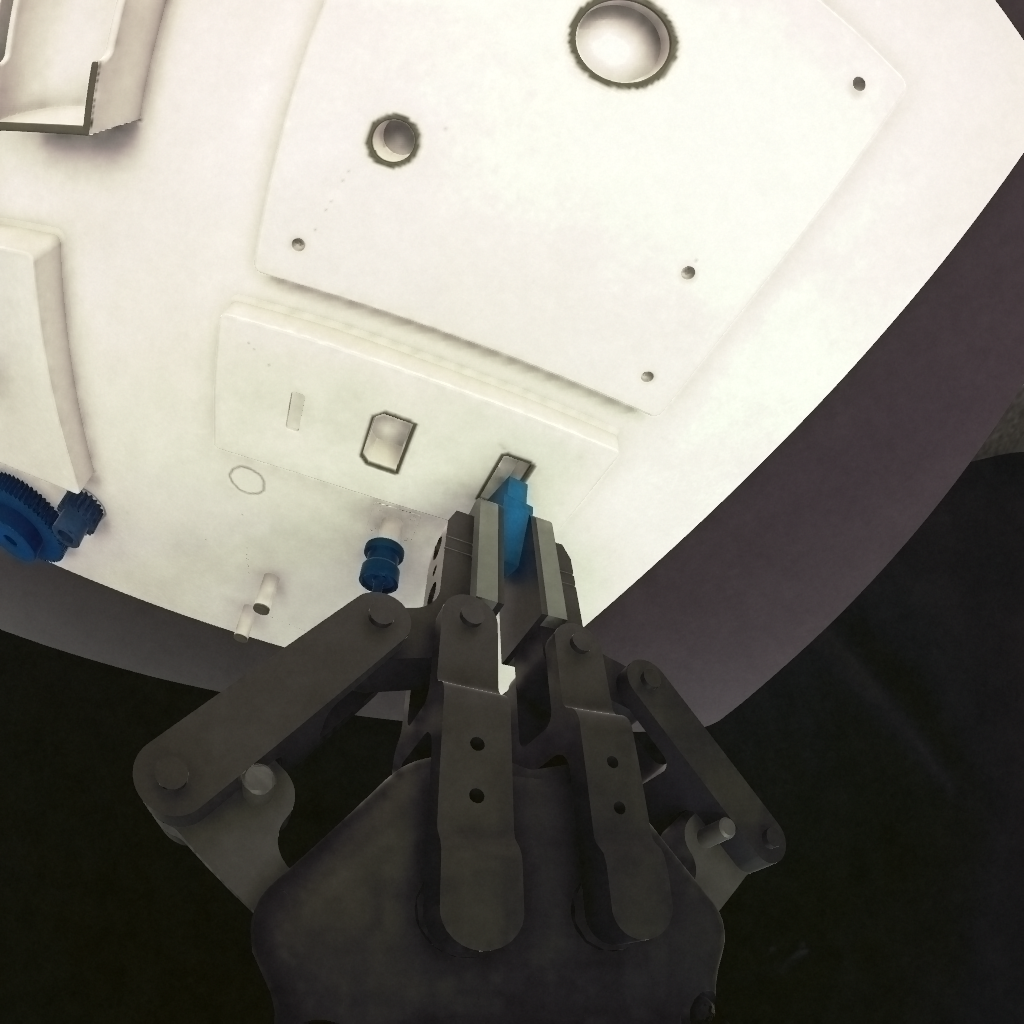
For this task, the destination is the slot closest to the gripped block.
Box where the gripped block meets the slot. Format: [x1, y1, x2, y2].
[450, 410, 570, 530]
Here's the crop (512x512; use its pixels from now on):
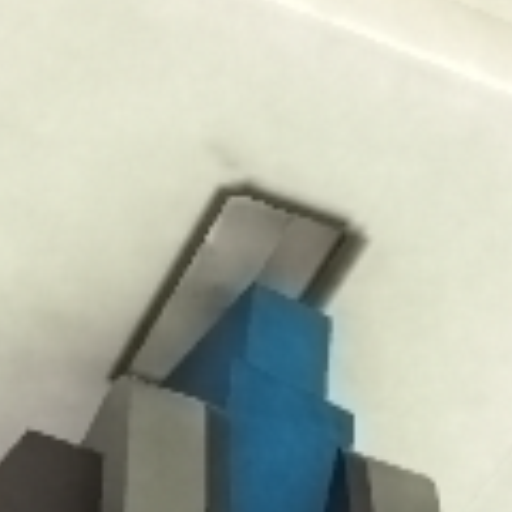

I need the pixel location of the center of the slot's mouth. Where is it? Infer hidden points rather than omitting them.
(231, 310)

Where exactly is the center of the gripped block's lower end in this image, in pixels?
(227, 368)

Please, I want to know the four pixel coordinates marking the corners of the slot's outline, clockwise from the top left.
(232, 194), (348, 234), (230, 415), (122, 381)

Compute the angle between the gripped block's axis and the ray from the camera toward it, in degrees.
49°

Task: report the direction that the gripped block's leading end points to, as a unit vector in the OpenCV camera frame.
[0.07, -0.77, 0.63]

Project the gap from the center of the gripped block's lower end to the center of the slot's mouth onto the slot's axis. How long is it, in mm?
4 mm

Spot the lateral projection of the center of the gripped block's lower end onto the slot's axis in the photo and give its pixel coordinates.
(229, 346)

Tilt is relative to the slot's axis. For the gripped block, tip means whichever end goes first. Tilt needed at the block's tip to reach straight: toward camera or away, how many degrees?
Away, 3°

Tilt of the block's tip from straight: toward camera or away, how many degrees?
Toward, 3°

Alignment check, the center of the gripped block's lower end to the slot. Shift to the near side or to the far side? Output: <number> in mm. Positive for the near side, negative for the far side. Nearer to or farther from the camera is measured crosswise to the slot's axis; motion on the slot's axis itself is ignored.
2

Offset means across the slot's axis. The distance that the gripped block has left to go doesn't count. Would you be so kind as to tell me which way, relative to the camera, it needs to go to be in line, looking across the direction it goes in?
Toward the camera

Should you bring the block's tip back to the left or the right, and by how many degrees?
The left, 3°

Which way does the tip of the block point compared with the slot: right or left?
Right

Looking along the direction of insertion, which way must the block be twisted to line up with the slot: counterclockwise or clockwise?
counterclockwise
